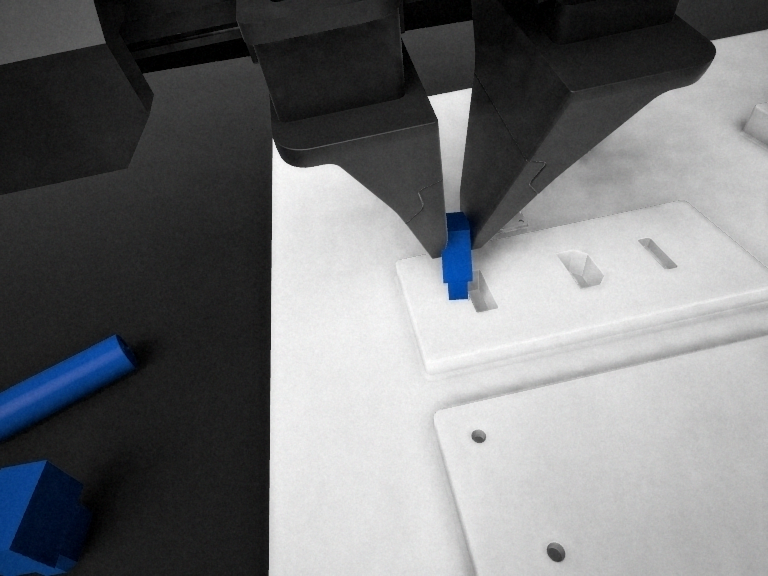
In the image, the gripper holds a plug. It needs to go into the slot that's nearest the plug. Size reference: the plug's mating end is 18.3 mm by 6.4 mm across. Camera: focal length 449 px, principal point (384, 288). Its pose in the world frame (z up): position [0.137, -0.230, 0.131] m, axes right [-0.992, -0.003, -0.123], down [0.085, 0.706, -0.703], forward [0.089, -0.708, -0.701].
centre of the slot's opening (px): (478, 289)
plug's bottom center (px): (456, 280)
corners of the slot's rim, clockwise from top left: (459, 273), (479, 269), (498, 307), (476, 312)
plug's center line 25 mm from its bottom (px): (454, 224)
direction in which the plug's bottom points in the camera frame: [0.14, 0.70, 0.70]
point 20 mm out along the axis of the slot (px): (479, 245)
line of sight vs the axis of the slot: 44.4°
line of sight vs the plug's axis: 45.6°
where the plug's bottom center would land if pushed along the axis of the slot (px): (456, 281)
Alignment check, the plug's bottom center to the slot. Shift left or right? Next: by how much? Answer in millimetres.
right, 8 mm
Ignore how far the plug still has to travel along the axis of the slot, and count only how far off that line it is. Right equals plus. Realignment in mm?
8 mm
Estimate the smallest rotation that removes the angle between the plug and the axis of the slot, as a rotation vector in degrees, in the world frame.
[0, -1, 0]
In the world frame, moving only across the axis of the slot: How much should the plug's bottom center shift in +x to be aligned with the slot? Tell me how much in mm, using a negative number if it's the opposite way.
-7
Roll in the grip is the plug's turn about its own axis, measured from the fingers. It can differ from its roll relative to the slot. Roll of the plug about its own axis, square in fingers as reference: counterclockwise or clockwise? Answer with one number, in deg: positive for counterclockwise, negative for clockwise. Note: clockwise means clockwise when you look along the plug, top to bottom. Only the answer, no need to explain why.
-12.1
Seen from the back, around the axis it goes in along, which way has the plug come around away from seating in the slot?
Clockwise
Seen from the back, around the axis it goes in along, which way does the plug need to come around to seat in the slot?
Counterclockwise
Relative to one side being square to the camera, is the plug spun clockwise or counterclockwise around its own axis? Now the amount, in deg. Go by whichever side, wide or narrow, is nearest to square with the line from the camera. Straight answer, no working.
counterclockwise, 2.2°
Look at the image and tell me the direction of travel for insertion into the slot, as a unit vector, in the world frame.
[0.00, 0.00, -1.00]
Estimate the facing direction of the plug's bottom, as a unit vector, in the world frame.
[-0.02, 0.00, -1.00]
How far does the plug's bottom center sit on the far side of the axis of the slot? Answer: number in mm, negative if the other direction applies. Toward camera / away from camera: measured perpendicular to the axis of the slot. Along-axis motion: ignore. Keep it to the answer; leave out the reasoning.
4
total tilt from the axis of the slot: 1.0°
